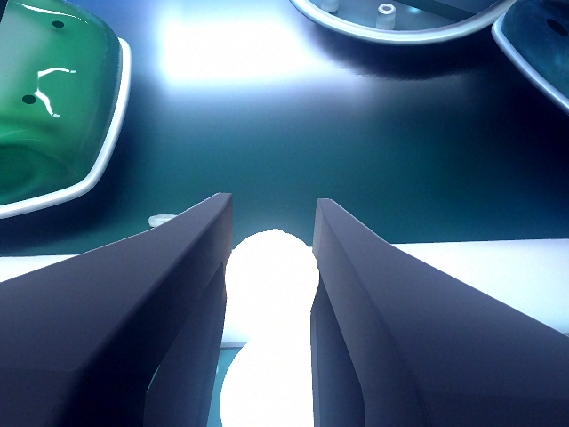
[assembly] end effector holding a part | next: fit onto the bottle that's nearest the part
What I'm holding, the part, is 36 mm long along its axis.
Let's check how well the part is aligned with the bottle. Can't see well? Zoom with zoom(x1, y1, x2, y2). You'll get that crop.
zoom(110, 97, 440, 427)
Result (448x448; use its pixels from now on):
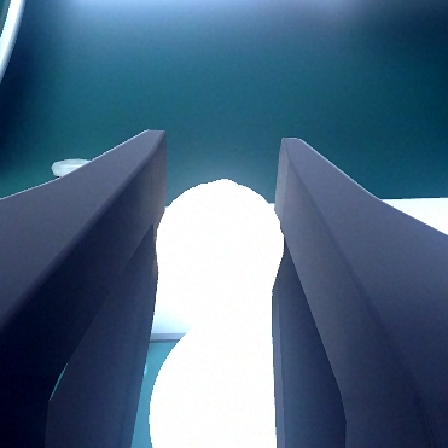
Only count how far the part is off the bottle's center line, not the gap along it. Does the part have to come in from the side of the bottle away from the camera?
Yes
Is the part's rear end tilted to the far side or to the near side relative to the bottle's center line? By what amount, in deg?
Near side, 17°
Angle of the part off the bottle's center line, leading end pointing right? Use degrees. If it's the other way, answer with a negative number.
-2
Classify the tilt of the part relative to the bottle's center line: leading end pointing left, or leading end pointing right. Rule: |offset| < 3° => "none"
none
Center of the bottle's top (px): [269, 349]
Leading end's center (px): [217, 273]
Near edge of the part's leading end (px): [219, 331]
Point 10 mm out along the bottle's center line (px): [269, 321]
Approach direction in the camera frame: [0.04, 0.62, 0.78]
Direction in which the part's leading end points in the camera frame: [-0.02, 0.37, 0.93]
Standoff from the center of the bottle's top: 18.6 mm
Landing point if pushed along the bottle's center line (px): [223, 330]
